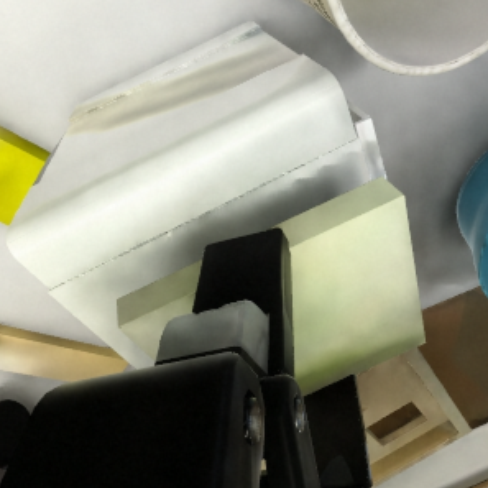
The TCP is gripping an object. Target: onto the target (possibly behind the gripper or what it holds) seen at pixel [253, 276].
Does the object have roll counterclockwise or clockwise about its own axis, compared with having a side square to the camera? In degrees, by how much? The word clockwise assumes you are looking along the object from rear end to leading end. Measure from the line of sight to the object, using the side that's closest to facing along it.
counterclockwise, 7.9 degrees

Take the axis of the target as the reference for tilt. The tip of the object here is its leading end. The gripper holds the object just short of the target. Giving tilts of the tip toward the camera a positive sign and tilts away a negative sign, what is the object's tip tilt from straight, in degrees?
+4.7°

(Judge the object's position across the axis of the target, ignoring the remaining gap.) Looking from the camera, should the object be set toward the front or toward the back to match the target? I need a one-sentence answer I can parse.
It should be set toward the back.

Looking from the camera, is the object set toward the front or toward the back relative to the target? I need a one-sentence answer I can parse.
It is set toward the front.

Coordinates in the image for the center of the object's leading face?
[289, 312]

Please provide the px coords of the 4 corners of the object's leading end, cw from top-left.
[107, 303], [382, 175], [415, 318], [225, 405]

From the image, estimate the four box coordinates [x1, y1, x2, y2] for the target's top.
[36, 118, 413, 395]

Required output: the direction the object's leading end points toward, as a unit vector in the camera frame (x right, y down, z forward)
[-0.25, -0.58, 0.78]

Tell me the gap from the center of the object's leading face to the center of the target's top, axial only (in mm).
22.9 mm
